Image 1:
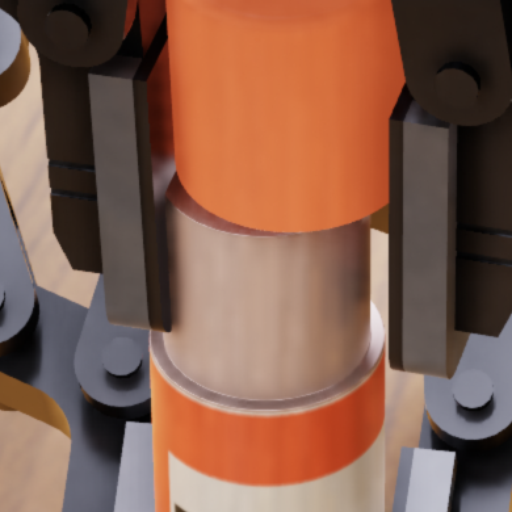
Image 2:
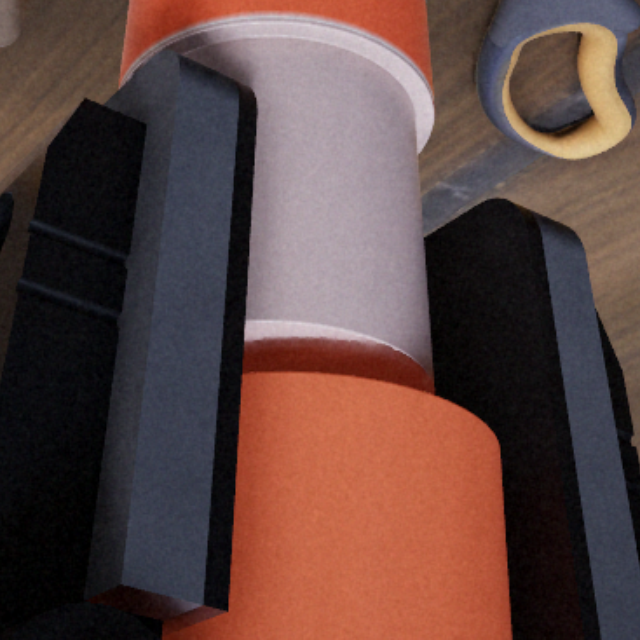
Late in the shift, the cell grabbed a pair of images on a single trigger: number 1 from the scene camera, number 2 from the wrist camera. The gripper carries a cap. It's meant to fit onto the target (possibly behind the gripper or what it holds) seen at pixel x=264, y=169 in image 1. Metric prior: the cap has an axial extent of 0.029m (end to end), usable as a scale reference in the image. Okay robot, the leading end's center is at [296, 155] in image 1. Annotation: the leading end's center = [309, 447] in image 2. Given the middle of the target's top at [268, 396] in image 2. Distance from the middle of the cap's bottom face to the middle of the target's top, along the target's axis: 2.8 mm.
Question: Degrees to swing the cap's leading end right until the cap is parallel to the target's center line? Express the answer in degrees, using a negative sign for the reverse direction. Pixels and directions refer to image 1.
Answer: -1.6
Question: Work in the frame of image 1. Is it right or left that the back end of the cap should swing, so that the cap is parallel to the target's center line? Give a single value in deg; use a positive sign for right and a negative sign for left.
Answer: 1.6
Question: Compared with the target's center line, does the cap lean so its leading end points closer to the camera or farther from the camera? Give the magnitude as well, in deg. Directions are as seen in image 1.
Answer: farther, 1.3 deg
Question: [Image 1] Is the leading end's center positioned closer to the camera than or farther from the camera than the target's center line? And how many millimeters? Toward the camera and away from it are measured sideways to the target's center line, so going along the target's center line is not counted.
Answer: closer, 1 mm
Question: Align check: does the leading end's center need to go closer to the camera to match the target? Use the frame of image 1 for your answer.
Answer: no
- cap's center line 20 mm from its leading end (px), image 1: [289, 12]
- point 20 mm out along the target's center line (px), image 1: [262, 24]
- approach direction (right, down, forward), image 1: [-0.01, 0.76, 0.65]
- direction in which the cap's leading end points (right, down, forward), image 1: [0.01, 0.75, 0.67]
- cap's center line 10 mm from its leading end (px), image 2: [304, 598]
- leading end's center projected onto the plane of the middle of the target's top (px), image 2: [309, 409]
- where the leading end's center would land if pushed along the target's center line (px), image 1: [296, 175]
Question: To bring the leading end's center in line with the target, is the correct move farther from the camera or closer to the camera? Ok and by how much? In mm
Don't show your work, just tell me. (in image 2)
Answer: closer, 2 mm
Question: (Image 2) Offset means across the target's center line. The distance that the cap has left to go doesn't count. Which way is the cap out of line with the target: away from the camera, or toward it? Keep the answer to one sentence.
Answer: It is out of line away from the camera.
